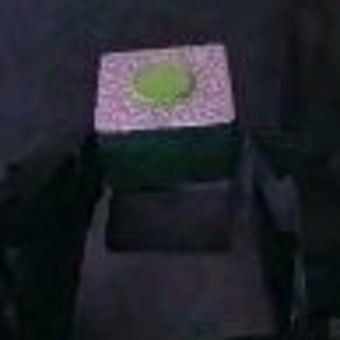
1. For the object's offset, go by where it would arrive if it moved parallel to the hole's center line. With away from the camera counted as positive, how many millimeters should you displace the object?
3.3 mm
